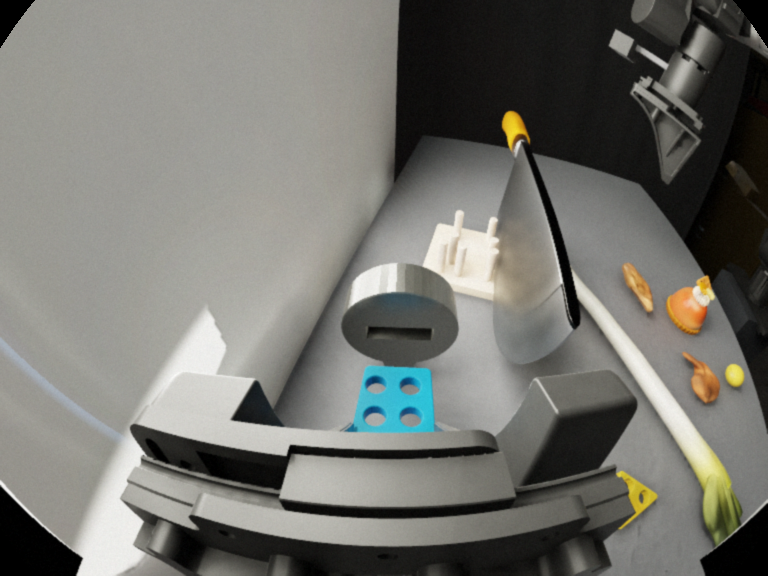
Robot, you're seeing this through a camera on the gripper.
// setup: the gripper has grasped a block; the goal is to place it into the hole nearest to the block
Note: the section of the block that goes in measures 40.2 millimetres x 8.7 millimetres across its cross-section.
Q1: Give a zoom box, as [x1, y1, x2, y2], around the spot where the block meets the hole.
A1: [290, 310, 470, 490]
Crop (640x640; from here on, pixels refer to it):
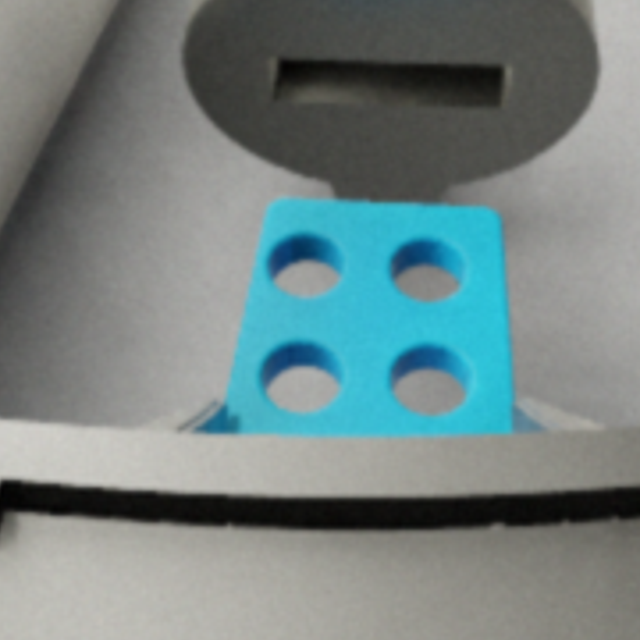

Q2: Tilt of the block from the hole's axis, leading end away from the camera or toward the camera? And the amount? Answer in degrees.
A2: 5 degrees away

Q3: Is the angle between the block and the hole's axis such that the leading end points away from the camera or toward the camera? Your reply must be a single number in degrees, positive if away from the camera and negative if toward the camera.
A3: +5
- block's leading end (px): [382, 214]
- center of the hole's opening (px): [389, 84]
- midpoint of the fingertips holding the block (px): [361, 424]
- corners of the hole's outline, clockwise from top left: [267, 58], [513, 66], [506, 108], [272, 100]
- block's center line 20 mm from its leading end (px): [377, 316]
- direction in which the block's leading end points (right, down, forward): [0.06, -0.64, 0.77]
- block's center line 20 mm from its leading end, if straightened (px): [376, 321]
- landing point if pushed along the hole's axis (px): [388, 75]
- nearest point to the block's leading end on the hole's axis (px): [383, 222]
